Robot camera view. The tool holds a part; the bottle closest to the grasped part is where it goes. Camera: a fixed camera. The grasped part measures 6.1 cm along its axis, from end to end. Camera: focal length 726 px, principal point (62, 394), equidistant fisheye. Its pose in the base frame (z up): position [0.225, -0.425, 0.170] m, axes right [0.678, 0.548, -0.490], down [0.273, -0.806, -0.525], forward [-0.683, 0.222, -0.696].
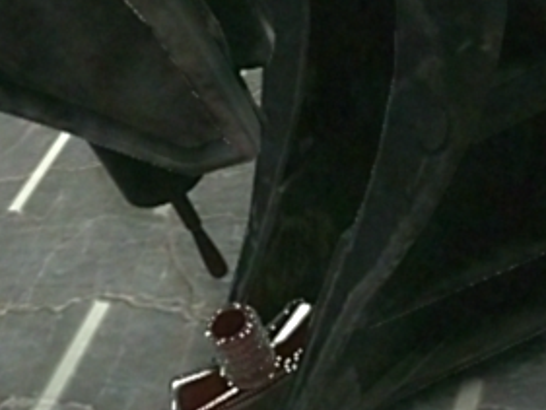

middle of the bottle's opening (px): (228, 323)
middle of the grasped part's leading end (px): (220, 273)
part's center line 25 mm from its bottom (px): (164, 176)
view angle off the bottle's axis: 42.7°
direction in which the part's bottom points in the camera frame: [0.50, 0.51, 0.69]
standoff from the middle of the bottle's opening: 14.3 mm
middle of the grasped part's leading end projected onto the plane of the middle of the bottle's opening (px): (244, 320)
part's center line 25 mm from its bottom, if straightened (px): (166, 174)
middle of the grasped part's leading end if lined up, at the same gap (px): (202, 277)
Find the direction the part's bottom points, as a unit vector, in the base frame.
[0.01, 0.02, -1.00]
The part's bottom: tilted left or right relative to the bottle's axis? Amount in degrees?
right, 1.0°
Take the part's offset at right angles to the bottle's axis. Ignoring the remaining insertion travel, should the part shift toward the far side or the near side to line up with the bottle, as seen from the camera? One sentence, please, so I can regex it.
It should shift toward the far side.
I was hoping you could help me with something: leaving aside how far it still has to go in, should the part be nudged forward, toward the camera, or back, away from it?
back
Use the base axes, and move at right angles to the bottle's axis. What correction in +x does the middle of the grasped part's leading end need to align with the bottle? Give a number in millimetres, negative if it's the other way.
-3.1
